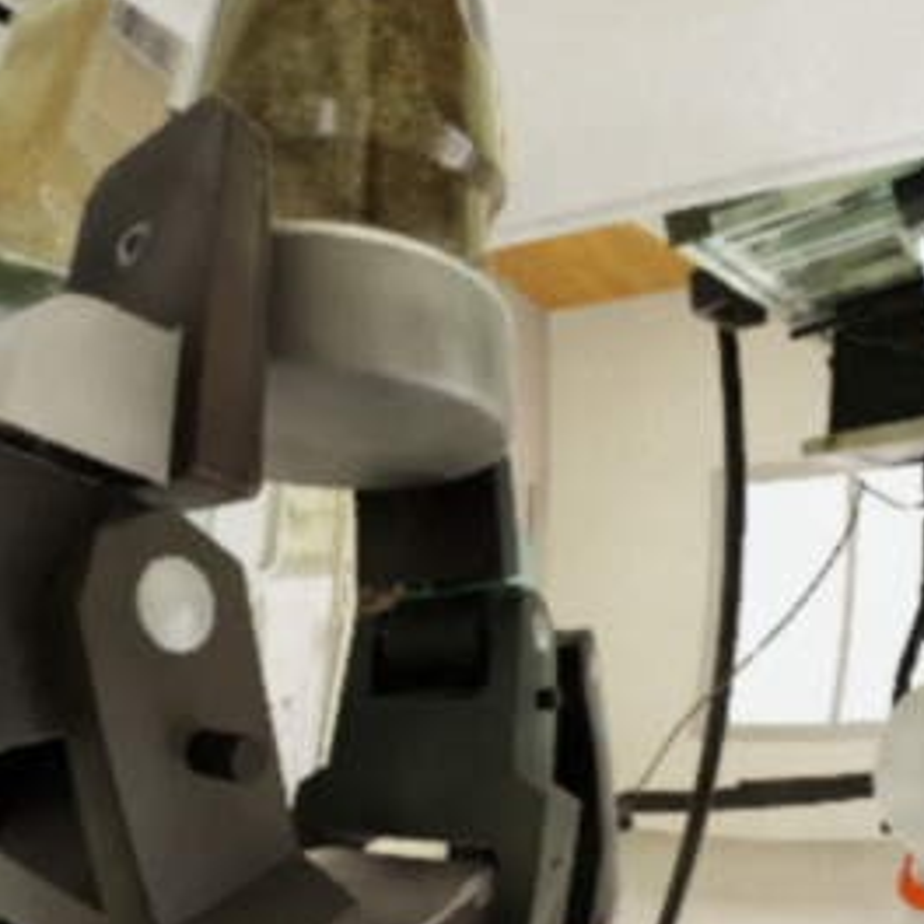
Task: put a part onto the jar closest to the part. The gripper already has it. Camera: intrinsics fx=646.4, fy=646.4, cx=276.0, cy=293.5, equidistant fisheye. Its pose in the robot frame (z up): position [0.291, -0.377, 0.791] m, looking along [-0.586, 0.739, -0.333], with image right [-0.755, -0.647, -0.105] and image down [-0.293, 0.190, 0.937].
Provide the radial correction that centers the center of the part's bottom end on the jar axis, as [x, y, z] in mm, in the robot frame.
[-1.0, -0.1, 0.0]
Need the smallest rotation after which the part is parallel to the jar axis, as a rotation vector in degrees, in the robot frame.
[-7, -7, 0]
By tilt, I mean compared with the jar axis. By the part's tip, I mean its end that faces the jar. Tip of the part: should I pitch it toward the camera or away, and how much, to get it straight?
Toward, 10°
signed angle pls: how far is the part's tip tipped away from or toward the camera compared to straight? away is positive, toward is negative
+10°
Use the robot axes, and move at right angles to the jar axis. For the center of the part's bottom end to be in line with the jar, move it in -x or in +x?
-x
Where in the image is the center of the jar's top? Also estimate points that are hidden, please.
(328, 291)
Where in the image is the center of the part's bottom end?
(318, 334)
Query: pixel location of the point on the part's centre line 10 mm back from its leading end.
(310, 414)
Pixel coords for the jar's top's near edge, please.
(335, 219)
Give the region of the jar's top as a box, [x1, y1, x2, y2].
[170, 218, 492, 337]
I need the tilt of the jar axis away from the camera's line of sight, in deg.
70°
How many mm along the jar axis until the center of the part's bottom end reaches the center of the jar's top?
6 mm
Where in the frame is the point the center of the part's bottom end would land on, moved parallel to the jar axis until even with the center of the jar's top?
(322, 289)
